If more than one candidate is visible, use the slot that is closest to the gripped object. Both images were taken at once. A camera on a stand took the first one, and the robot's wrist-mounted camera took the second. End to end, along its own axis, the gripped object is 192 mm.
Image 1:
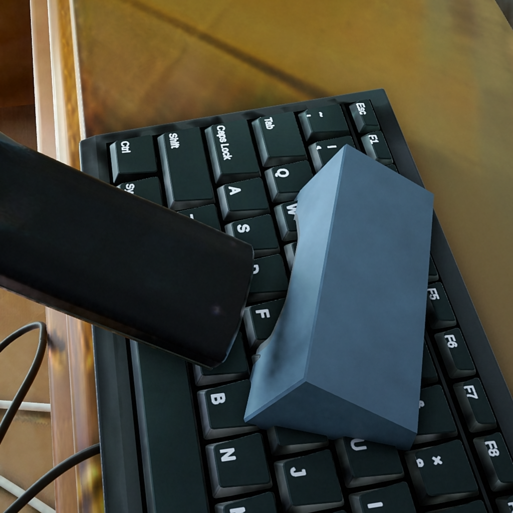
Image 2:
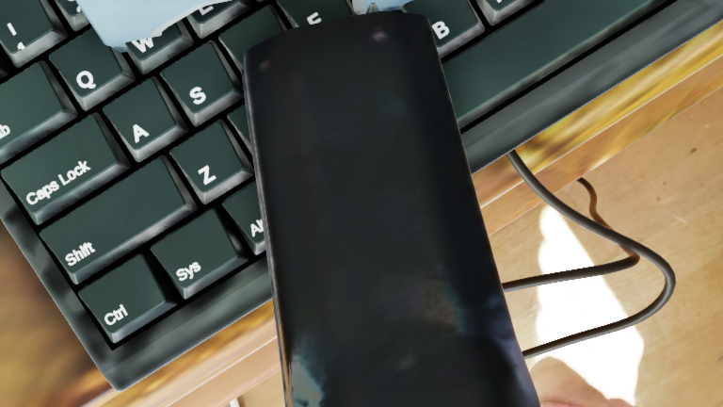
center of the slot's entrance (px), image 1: [279, 274]
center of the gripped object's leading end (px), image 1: [242, 302]
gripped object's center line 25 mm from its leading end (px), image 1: [174, 271]
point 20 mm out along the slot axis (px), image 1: [230, 249]
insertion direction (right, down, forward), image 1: [0.85, 0.44, 0.28]
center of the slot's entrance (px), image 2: [252, 22]
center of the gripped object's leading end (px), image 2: [330, 32]
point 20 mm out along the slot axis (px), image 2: [257, 79]
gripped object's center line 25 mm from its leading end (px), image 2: [344, 112]
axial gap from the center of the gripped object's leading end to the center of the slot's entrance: 12.6 mm
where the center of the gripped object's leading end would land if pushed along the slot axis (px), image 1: [275, 317]
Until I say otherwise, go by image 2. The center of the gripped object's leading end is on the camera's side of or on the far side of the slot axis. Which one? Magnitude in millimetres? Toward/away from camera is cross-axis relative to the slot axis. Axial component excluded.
6.4 mm to the camera's side
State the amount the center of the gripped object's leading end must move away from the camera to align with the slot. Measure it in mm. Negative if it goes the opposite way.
6.4
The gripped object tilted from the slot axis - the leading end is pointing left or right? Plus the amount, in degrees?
1 deg left
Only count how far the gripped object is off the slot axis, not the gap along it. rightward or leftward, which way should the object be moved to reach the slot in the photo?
leftward
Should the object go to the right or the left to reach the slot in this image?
The left
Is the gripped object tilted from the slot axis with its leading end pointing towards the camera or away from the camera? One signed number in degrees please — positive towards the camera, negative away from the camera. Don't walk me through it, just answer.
3
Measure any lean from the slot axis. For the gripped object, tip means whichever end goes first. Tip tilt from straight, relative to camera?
3° toward the camera.
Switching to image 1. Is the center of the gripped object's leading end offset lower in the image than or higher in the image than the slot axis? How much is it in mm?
14.0 mm lower
